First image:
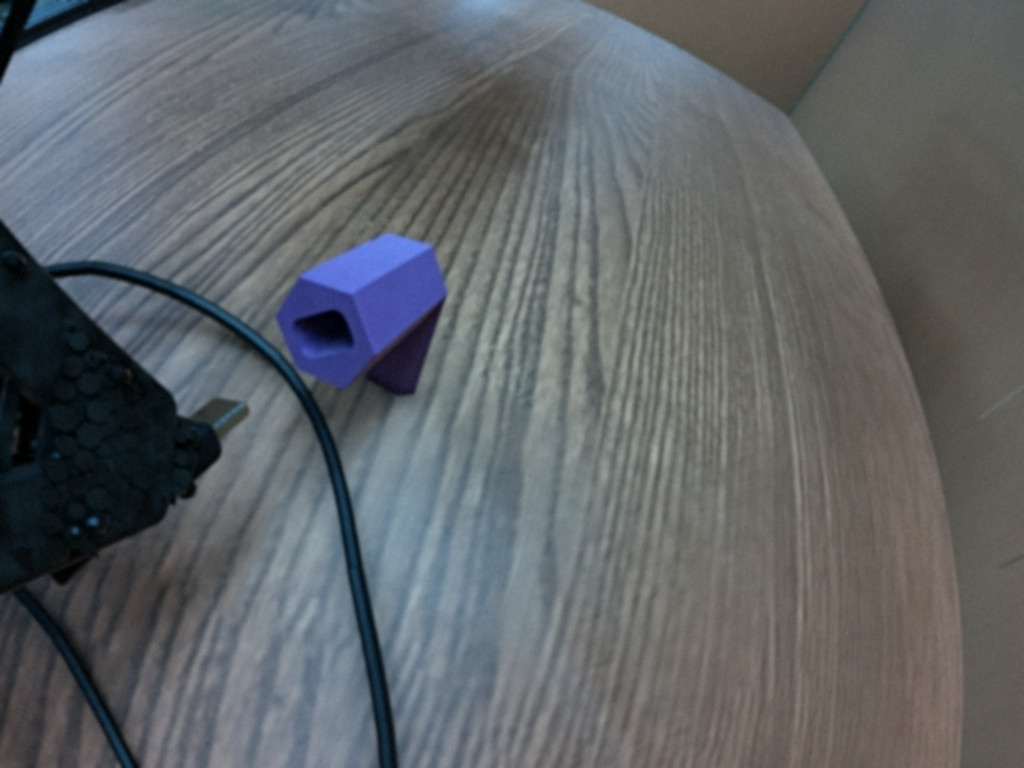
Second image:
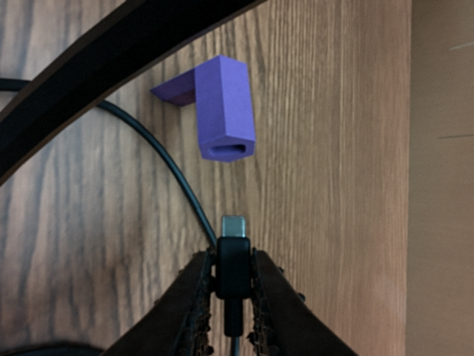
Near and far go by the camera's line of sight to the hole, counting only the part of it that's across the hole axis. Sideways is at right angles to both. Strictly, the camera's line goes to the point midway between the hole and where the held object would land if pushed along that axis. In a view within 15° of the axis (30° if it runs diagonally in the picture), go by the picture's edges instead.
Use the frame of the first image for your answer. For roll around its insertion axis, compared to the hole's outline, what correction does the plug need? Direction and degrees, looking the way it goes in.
Counterclockwise 11.2°
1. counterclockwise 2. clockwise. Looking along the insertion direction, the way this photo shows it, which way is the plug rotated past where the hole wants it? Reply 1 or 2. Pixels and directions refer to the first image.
2
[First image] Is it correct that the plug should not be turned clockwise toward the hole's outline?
Yes
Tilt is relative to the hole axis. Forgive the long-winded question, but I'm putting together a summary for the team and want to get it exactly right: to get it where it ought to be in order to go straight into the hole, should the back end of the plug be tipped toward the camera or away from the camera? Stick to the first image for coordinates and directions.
Toward
